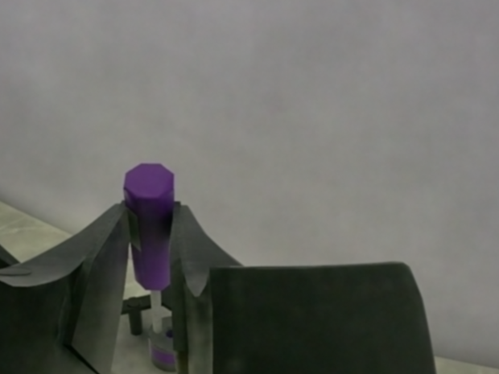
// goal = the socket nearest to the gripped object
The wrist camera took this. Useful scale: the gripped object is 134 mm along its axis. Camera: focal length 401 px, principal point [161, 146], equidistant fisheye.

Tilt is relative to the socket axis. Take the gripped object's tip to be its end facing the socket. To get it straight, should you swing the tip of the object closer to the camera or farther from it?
closer
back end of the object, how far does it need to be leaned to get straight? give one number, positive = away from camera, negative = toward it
+18°
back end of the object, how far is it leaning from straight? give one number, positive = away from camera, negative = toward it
-18°
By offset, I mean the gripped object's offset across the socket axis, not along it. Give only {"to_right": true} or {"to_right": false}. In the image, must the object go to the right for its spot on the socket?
{"to_right": true}
